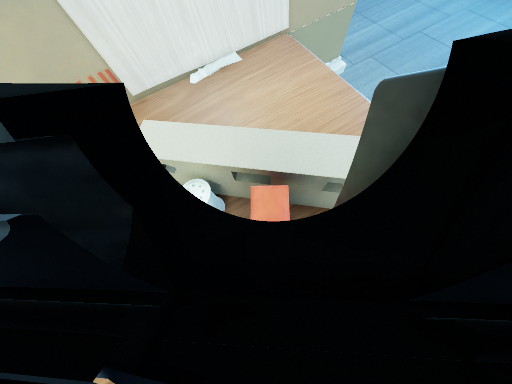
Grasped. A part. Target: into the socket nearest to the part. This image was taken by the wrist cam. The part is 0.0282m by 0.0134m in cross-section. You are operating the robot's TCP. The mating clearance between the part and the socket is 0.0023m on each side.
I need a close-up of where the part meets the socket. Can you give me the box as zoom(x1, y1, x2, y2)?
zoom(180, 120, 350, 290)
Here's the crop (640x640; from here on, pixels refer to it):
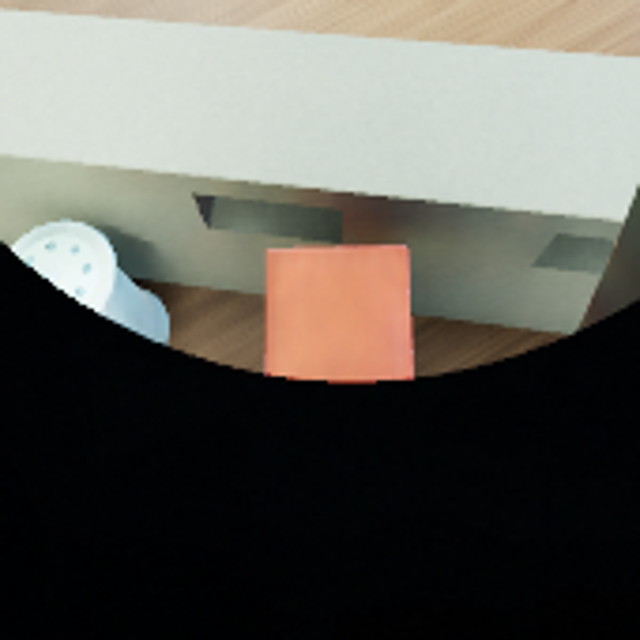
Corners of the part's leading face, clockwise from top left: [265, 248], [408, 244], [401, 257], [272, 260]
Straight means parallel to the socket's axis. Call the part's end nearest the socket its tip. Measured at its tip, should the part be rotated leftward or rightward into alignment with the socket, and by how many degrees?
Rightward, 10°
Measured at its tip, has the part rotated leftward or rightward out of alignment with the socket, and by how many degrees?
Leftward, 10°
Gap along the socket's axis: 8.7 mm
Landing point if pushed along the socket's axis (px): [341, 215]
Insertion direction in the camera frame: [0.16, -0.93, 0.35]
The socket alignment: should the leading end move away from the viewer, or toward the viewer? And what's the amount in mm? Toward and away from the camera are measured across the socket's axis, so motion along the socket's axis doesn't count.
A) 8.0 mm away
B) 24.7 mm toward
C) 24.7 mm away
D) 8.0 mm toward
A
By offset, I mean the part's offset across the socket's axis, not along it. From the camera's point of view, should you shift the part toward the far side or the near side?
The far side
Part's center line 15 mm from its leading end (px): [337, 325]
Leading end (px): [336, 253]
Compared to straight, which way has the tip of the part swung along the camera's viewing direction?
Toward the camera
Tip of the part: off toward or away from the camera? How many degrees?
Toward, 10°
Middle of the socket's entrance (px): [269, 219]
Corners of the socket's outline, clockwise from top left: [191, 193], [342, 209], [341, 244], [207, 228]
